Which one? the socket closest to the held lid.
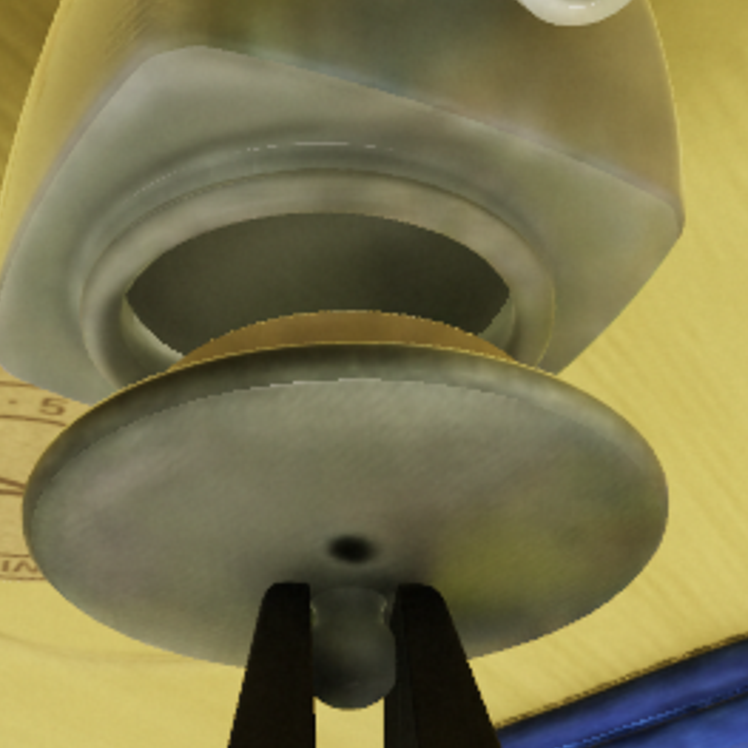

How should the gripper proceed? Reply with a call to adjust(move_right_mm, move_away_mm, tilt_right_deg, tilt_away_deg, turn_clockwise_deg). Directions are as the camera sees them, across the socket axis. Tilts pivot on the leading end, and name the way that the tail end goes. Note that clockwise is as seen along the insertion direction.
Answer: adjust(-2.2, 9.0, 0, 1, 0)
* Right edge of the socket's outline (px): x=521, y=340
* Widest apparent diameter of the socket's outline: 404 px
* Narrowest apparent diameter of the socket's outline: 226 px
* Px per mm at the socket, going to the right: 9.8
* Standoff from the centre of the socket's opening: 15.3 mm
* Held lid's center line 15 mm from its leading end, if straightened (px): x=347, y=577
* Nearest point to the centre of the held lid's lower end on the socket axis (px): x=321, y=474
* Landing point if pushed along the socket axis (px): x=341, y=290
